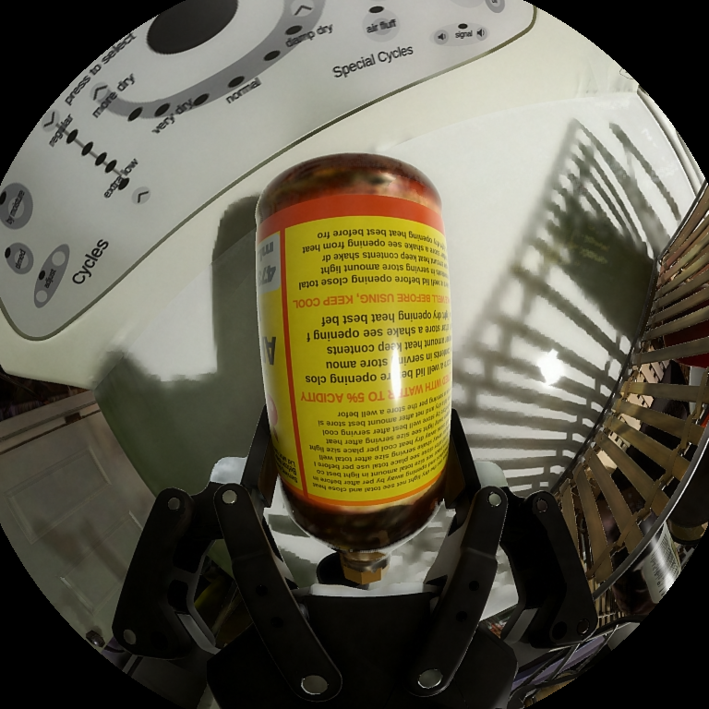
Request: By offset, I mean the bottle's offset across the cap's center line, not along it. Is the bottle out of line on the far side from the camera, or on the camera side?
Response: On the camera side, 5.1 mm.

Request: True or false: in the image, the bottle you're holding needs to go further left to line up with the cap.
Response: True

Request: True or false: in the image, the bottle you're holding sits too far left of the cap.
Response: False

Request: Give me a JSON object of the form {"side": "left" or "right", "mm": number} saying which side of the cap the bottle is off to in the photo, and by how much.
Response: {"side": "right", "mm": 12.3}
